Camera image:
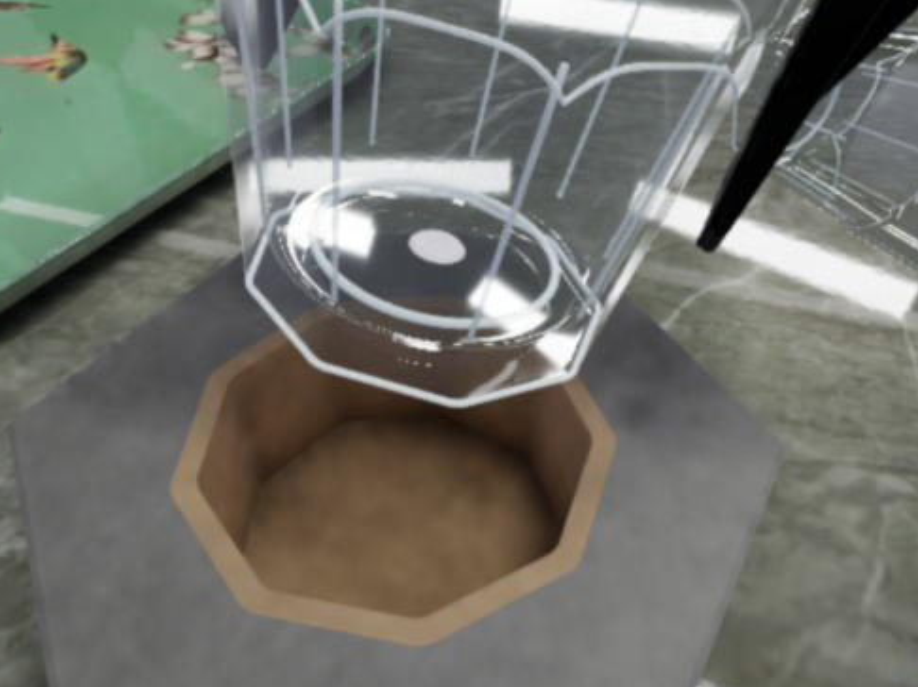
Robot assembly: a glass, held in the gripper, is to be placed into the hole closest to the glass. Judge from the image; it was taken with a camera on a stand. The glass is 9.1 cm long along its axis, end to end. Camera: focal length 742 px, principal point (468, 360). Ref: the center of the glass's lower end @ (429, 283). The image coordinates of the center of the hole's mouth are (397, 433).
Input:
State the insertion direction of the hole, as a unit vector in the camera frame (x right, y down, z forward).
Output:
[-0.02, 0.70, 0.71]
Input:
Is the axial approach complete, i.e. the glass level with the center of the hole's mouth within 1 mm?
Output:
no
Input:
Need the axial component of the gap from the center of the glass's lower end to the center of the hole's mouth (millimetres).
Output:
23 mm
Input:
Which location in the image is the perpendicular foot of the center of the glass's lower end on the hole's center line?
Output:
(391, 346)
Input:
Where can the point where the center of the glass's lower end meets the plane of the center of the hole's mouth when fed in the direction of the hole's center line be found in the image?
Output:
(430, 370)
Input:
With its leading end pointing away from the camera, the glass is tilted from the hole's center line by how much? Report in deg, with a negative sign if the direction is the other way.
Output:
-4
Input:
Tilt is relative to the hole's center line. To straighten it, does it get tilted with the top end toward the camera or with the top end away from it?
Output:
Top toward
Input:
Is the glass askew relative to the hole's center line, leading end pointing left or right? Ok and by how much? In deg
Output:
left, 11°
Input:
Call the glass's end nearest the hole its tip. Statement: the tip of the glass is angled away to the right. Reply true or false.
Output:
false
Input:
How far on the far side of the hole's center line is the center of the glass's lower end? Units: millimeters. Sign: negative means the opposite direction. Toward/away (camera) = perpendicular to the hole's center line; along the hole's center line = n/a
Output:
+16
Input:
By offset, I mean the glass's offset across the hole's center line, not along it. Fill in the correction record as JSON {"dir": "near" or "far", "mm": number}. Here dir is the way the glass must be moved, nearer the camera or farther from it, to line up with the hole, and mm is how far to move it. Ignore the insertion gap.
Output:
{"dir": "near", "mm": 16}
